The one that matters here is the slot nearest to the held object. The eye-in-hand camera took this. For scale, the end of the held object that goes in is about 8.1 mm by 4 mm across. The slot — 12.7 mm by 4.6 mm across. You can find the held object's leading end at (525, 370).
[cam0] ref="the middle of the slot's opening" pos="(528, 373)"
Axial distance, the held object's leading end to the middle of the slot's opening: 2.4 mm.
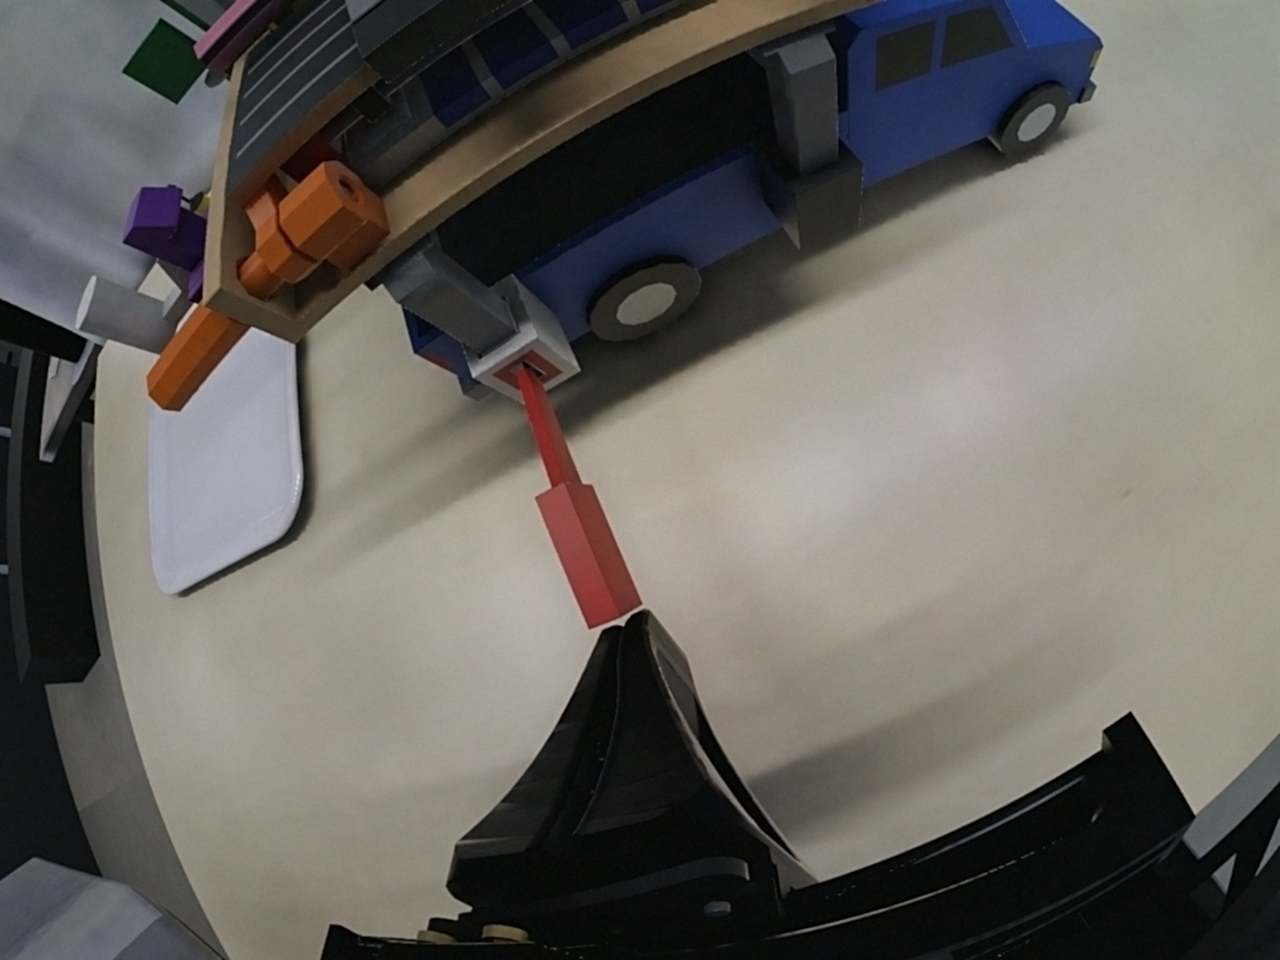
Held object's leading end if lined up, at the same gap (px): (531, 379)
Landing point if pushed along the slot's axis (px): (522, 364)
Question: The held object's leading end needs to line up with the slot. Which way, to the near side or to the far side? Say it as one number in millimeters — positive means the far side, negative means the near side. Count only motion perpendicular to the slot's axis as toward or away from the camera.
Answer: 6.4
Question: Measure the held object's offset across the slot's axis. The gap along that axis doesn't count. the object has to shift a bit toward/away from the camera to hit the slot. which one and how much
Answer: away, 6.4 mm
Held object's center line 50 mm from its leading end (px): (591, 535)
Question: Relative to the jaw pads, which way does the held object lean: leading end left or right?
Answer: Right
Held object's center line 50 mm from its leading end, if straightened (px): (588, 534)
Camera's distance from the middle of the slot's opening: 16.6 cm
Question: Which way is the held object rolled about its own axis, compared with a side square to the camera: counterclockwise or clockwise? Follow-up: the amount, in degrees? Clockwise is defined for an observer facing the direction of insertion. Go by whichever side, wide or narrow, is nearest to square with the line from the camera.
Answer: Counterclockwise, 22 deg
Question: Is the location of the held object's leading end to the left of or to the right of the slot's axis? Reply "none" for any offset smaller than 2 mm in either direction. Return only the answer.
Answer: none
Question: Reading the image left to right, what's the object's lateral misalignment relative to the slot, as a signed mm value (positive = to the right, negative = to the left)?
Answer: -0.8 mm
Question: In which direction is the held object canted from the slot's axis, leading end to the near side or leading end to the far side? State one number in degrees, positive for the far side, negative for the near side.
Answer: -5
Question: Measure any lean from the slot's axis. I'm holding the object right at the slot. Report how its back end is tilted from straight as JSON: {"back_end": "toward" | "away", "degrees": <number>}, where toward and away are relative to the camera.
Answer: {"back_end": "away", "degrees": 5}
